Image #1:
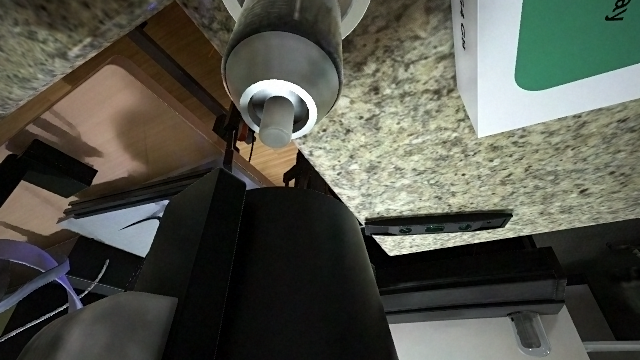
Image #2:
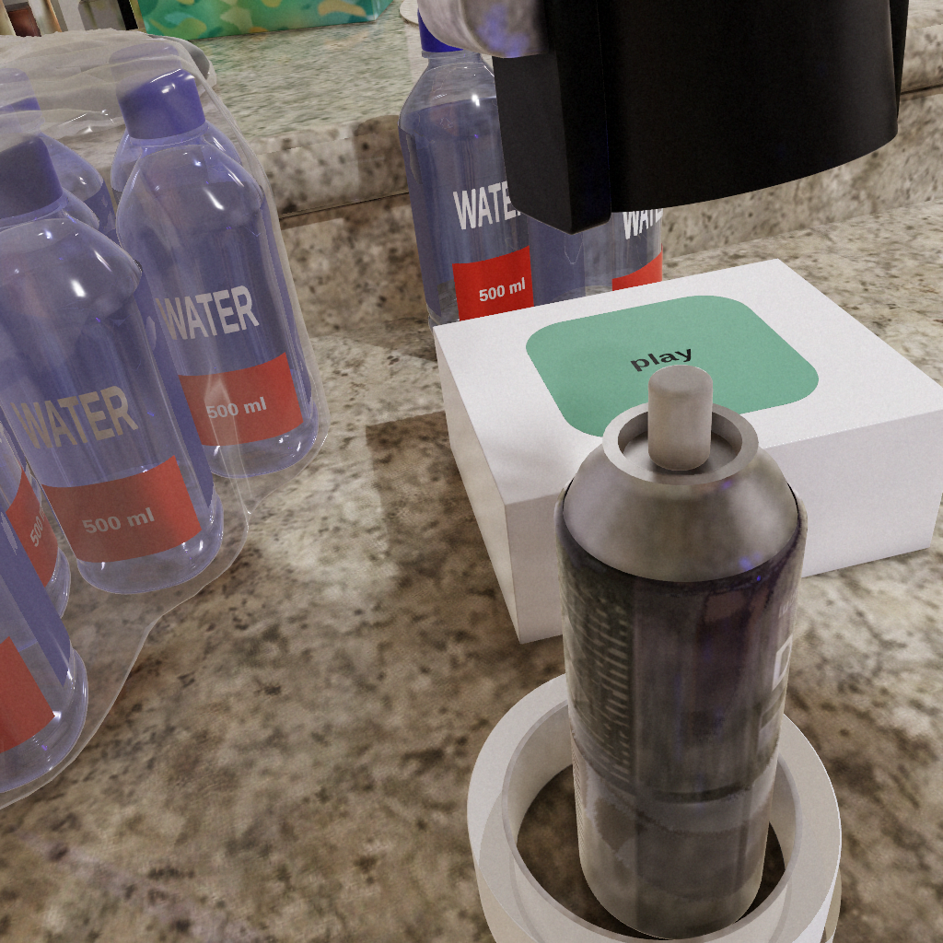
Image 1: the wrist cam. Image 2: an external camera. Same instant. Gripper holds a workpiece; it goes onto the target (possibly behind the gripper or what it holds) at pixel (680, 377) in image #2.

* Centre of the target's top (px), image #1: (274, 139)
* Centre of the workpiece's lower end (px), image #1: (276, 246)
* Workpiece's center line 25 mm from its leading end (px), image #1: (279, 335)
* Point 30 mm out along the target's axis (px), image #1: (263, 211)
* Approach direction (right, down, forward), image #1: [0.02, -0.81, 0.59]
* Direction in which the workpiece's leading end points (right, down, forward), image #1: [-0.14, -0.68, 0.72]
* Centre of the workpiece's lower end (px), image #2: (727, 166)
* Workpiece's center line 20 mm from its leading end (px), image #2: (709, 37)
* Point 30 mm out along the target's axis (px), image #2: (684, 224)
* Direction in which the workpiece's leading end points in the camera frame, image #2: [0.26, 0.88, 0.40]
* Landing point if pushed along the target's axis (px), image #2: (717, 367)
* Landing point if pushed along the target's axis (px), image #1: (287, 151)
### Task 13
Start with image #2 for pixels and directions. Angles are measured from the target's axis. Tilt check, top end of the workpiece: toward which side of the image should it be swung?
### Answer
Right
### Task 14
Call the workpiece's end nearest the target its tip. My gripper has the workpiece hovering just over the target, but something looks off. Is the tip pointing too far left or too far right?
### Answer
Too far right.
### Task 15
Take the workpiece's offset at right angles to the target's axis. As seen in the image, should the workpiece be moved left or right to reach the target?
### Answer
Left
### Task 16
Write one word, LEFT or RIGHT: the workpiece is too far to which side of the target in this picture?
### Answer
RIGHT
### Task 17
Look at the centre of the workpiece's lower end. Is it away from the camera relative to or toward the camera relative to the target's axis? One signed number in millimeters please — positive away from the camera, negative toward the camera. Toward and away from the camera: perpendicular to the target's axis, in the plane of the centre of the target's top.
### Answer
4
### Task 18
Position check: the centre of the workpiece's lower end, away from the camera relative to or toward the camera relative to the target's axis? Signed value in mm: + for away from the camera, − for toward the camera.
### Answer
4
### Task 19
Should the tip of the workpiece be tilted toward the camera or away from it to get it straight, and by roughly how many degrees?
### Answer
Away from the camera, 9°
